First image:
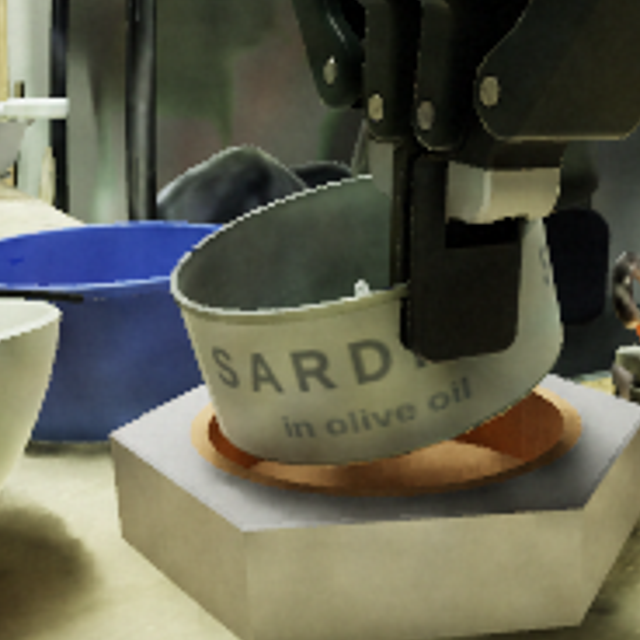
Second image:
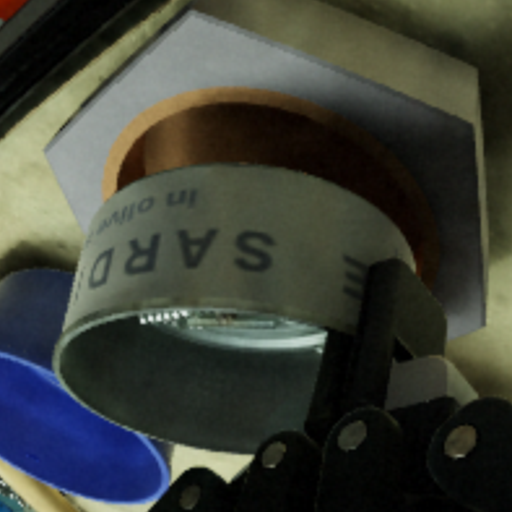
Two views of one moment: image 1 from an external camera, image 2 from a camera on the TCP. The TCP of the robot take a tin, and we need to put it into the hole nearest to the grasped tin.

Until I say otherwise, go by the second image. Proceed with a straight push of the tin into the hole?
Not yet. Tilt the tin's back end 13° left and 8° closer to the camera, pivoting on its leading end. Shift the tin 0.7 mm right and 0.7 mm farther from the camera. Then push it straight in.
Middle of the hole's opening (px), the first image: [385, 418]
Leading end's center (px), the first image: [389, 372]
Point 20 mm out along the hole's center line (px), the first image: [385, 334]
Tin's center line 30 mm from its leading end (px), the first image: [359, 250]
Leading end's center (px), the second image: [249, 267]
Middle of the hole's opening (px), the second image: [262, 240]
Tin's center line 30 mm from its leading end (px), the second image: [237, 379]
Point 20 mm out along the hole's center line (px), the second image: [240, 296]
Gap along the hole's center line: 11.0 mm
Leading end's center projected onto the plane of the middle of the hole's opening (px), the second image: [261, 238]
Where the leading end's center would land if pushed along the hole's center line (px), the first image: [389, 418]
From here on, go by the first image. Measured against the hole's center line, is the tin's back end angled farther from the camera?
No
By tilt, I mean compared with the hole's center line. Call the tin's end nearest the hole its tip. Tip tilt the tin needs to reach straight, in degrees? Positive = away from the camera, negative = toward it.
-9°
